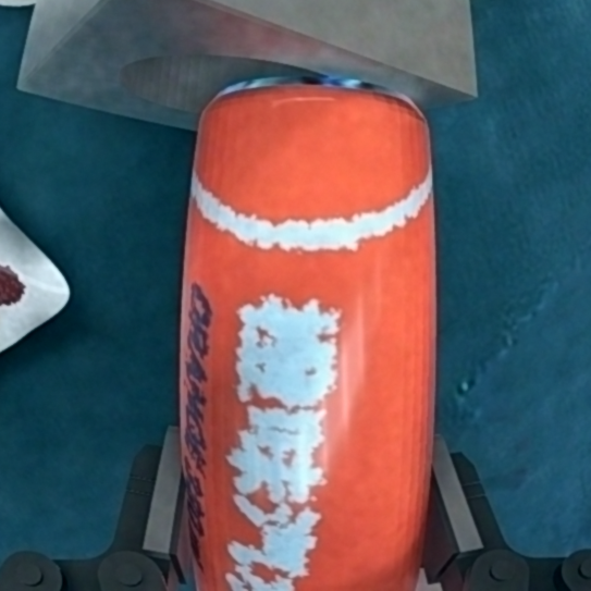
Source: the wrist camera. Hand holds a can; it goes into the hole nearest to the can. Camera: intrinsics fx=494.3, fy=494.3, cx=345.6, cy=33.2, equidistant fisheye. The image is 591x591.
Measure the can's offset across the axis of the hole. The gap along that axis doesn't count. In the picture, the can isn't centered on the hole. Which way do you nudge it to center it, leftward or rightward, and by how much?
Leftward, 19.9 mm

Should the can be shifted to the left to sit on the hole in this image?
Yes

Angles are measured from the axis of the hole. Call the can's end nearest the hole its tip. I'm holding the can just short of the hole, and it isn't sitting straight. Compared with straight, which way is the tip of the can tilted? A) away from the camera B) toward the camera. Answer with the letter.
A

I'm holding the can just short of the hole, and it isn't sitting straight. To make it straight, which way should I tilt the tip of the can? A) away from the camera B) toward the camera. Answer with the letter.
B
